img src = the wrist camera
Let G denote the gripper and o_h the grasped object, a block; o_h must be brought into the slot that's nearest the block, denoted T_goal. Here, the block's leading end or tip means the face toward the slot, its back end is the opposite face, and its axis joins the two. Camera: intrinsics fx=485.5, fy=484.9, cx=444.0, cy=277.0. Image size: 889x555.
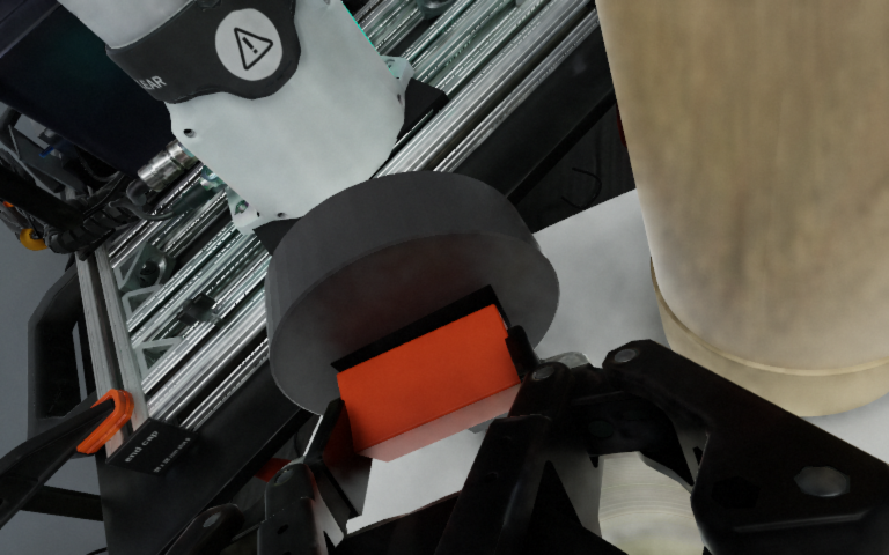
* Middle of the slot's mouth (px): (425, 344)
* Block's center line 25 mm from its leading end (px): (448, 417)
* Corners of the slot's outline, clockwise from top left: (329, 364), (490, 283), (511, 326), (369, 395)
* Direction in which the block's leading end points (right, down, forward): [-0.31, -0.80, 0.52]
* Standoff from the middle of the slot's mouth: 4 mm
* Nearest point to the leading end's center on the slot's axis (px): (428, 353)
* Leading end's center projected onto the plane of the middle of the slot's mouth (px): (423, 341)
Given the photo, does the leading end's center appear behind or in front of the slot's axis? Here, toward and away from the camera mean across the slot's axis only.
In front
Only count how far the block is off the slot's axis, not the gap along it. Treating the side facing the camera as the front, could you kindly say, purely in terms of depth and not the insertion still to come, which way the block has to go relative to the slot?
Toward the back
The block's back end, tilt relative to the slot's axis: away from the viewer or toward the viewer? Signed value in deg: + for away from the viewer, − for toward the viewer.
10
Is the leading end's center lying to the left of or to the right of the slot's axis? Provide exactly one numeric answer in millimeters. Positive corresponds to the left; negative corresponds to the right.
0
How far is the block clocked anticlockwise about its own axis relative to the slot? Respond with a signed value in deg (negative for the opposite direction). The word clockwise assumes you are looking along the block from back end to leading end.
0
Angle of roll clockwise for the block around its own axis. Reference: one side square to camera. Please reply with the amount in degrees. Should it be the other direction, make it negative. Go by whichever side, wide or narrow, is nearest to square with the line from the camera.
-13
